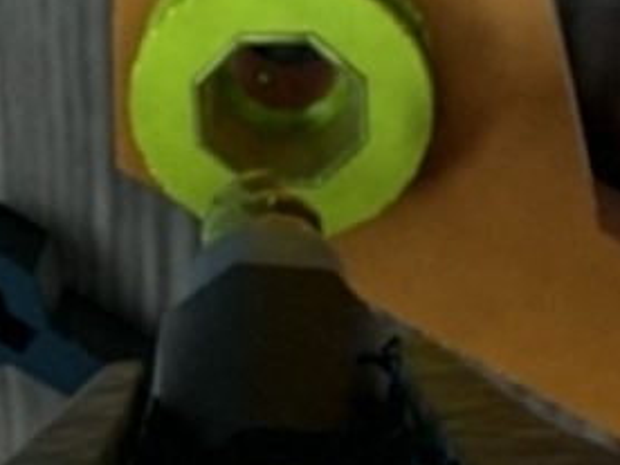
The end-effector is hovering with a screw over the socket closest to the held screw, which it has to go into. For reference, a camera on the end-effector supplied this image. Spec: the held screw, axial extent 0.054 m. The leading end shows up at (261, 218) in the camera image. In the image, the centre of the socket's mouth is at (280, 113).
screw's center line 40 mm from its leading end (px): (277, 442)
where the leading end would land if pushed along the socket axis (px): (278, 113)

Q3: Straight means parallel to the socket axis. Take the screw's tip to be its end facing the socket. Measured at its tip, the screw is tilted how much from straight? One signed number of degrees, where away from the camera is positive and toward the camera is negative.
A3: +3°

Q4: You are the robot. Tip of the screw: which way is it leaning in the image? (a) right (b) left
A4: b
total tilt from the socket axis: 7°
